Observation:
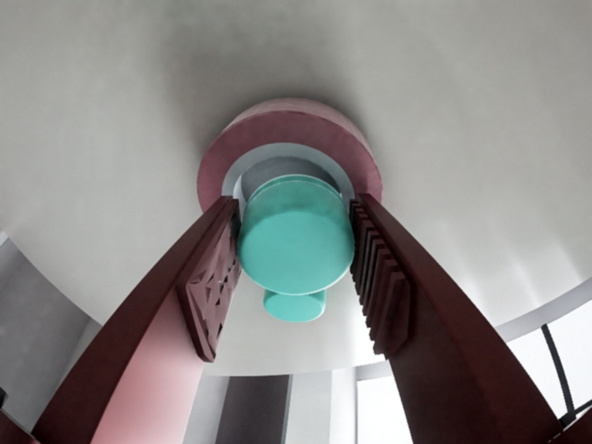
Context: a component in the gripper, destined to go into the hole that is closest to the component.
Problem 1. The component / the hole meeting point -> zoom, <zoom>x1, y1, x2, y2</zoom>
<zoom>210, 110, 410, 310</zoom>
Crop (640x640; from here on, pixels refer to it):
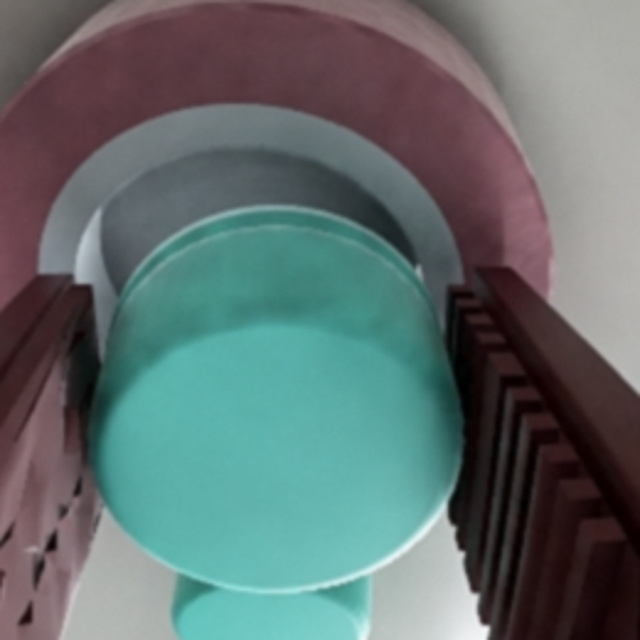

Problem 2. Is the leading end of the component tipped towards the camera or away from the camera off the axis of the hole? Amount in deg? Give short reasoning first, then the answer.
If it were straight, the component would be seen about 40° from end-on
It's seen about 33° from end-on
Its tail end leans 40 - 33 = 7° towards the camera, so its leading end points away from the camera
=> 7° away

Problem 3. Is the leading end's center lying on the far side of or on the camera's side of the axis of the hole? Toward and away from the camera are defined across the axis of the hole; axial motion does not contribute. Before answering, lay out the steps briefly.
Leading end at (275, 360), hole at (246, 308)
Gap along the axis ≈ 4.5 mm
Pushed straight in, it lands at (278, 333)
Its miss has a component of 19.8 px away from the camera
Scale that way ≈ 7.78 px/mm
Offset = 19.8 / 7.78 = 2.5 mm
=> Far side

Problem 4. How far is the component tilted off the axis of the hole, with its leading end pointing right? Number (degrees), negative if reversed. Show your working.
Leading end at (275, 360)
10 mm back along its center line: (275, 421)
If it were straight, that would be at (266, 430)
The difference has a component of 8.0 px right
At about 11.08 px/mm, that's 8.0 / 11.08 = 0.7 mm
Its tail end leans asin(0.7 / 10) = 4° that way, so its leading end points left
=> -4
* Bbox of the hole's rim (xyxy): [75, 145, 423, 434]
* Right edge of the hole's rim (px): (419, 335)
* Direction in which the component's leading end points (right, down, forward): [-0.01, -0.55, 0.84]
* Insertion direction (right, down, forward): [0.08, -0.63, 0.77]
